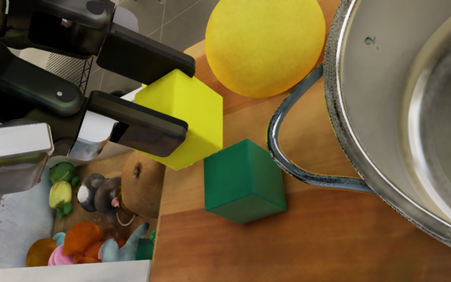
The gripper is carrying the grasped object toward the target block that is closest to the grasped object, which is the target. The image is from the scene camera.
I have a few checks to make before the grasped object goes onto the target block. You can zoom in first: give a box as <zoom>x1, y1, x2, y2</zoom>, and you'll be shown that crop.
<zoom>100, 20, 290, 210</zoom>
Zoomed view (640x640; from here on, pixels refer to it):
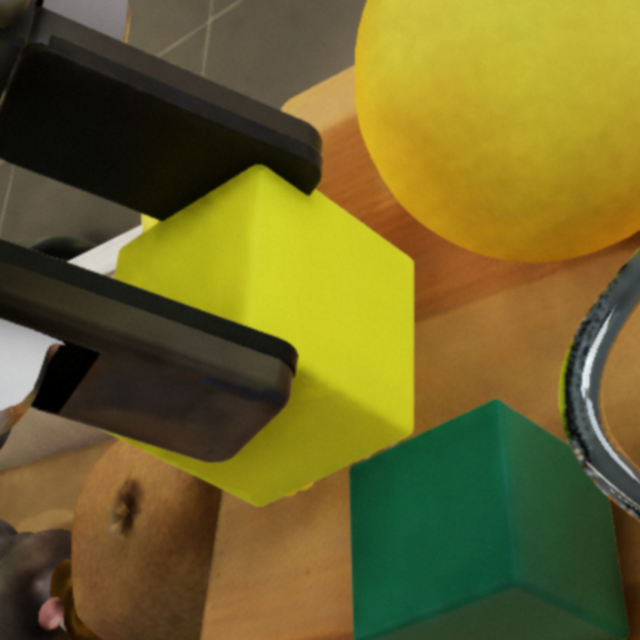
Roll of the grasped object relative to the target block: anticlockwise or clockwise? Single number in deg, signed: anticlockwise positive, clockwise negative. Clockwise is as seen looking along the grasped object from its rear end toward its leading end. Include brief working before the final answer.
Across its leading end, its midline runs from (334, 475) to (342, 302)
Matched to the target block, that would run from (336, 475) to (340, 302)
So it's rolled about 1° clockwise
Answer: -1
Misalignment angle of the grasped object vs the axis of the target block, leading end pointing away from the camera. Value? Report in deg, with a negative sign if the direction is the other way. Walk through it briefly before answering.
If it were straight, the grasped object would be seen about 51° from end-on
It's seen about 55° from end-on
Its rear end leans 55 - 51 = 4° further from the camera, so its leading end points nearer to the camera
Answer: -4
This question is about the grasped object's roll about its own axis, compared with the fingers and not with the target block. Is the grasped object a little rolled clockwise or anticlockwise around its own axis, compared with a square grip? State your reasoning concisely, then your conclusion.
Across its leading end, its midline runs from (334, 475) to (342, 302)
Square in the fingers, that would run from (328, 478) to (348, 298)
So it's rolled about 5° anticlockwise
Answer: Anticlockwise
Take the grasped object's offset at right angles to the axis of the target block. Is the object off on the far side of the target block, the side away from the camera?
Yes
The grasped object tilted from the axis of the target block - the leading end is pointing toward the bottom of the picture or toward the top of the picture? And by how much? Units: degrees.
Down, 1°
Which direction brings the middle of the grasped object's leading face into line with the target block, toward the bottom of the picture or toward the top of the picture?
Down
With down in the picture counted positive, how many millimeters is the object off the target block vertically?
-10.8 mm
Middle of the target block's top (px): (423, 518)
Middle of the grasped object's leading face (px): (338, 385)
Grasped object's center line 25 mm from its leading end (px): (199, 301)
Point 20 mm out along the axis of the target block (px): (327, 470)
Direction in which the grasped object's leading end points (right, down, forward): [0.66, 0.41, 0.62]
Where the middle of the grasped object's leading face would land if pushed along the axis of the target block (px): (421, 433)
